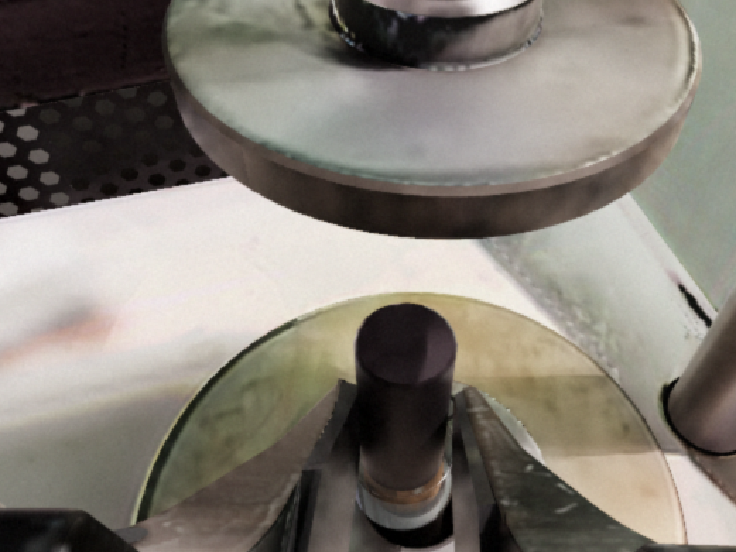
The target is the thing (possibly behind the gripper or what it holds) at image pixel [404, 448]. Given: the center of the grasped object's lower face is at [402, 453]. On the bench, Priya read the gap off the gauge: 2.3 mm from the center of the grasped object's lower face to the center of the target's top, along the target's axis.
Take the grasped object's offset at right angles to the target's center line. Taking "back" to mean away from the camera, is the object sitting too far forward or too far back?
too far forward

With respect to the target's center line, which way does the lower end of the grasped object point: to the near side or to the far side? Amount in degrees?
1 degree to the far side

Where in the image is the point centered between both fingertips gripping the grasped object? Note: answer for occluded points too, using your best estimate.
[405, 380]

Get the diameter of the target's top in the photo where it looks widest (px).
107

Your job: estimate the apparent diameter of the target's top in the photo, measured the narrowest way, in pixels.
99

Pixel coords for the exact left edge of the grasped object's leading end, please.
[361, 452]

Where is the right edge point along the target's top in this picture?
[457, 449]

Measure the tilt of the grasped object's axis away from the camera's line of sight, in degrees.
24

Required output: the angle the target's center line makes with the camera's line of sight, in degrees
26

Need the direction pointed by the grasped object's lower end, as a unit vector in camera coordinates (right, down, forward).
[-0.06, 0.63, 0.77]

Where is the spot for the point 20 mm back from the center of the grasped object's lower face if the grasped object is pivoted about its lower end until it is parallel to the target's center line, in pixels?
[403, 408]

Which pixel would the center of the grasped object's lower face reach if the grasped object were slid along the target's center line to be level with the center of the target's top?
[402, 457]
